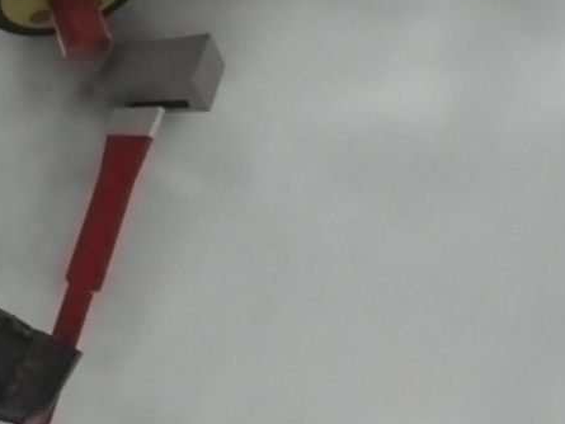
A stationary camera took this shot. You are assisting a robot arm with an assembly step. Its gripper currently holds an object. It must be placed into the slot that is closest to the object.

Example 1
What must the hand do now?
Swing the object's rear end 7 degrees to the left and 16 degrees nearer to the camera, pivoting on its leading end. Roll it 10 degrees clockwise, as seen from its rear end. Shift the object 6.5 mm to the right and 2.7 mm further from the camera. Then push it straight in.
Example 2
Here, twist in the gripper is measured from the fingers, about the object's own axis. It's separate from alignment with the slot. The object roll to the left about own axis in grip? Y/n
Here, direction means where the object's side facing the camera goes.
yes
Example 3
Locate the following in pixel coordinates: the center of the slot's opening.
[157, 105]
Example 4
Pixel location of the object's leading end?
[137, 108]
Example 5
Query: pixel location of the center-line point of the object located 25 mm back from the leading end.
[119, 167]
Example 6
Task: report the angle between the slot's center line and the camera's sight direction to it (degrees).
55 degrees
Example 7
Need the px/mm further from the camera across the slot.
1.4
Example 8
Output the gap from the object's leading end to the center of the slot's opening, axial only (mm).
7.4 mm
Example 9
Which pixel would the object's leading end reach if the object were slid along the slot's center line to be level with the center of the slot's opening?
[144, 95]
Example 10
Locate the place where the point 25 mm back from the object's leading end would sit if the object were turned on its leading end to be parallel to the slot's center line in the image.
[114, 159]
